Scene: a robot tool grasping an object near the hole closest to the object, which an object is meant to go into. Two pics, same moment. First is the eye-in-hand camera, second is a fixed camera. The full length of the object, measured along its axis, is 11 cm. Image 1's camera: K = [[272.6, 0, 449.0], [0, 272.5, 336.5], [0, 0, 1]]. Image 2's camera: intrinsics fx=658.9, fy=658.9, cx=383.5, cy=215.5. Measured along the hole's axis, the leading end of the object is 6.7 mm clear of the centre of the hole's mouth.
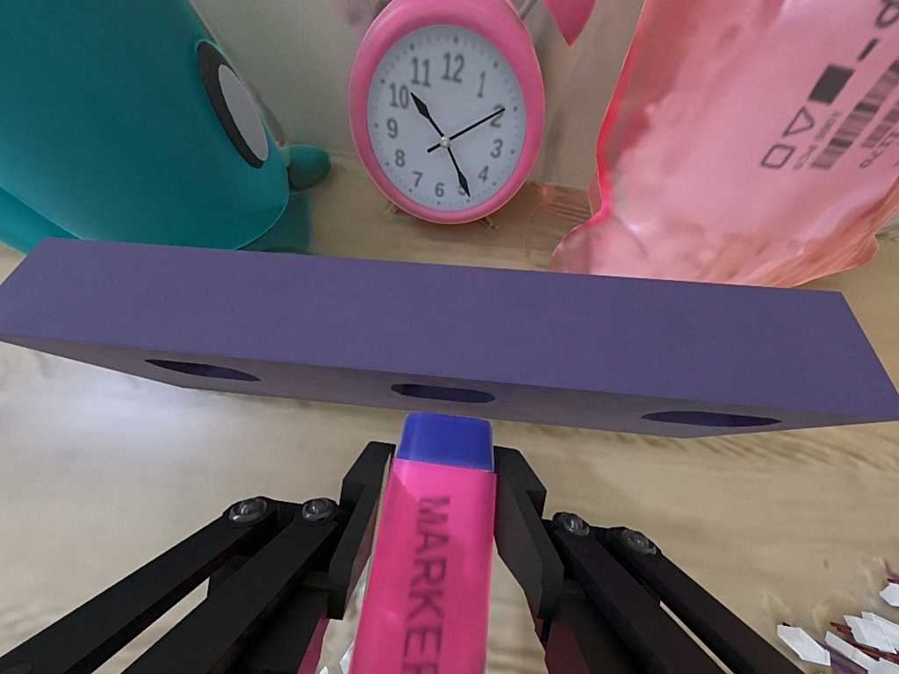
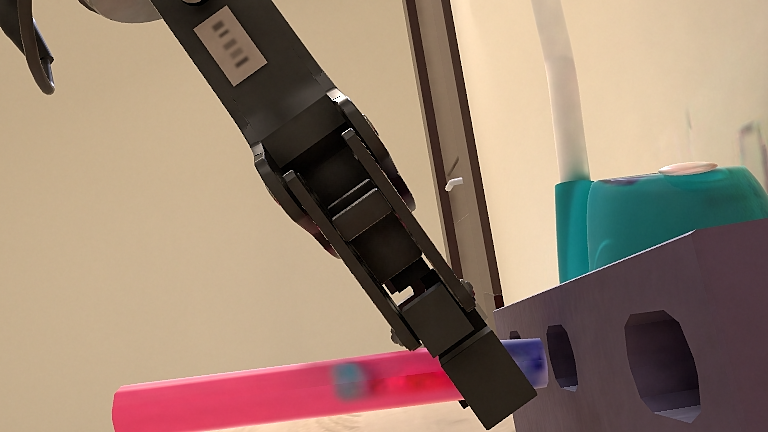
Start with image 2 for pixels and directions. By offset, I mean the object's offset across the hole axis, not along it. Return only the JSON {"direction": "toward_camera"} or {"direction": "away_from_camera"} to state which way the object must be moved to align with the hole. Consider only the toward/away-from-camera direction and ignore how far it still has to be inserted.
{"direction": "away_from_camera"}

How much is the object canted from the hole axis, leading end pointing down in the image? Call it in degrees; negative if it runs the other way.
4.0

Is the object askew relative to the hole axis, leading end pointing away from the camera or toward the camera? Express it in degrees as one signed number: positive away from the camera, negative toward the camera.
-0.3

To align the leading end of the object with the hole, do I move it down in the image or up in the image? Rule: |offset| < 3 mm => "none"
none

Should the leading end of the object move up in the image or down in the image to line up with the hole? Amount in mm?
0 mm
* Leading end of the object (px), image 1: (449, 419)
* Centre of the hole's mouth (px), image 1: (442, 394)
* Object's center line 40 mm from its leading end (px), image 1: (426, 622)
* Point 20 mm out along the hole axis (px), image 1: (433, 473)
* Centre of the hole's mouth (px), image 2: (561, 357)
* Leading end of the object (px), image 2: (538, 361)
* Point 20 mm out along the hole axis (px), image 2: (487, 369)
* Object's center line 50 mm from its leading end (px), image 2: (351, 379)
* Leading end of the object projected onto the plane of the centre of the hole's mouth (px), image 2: (563, 357)
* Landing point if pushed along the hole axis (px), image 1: (451, 395)
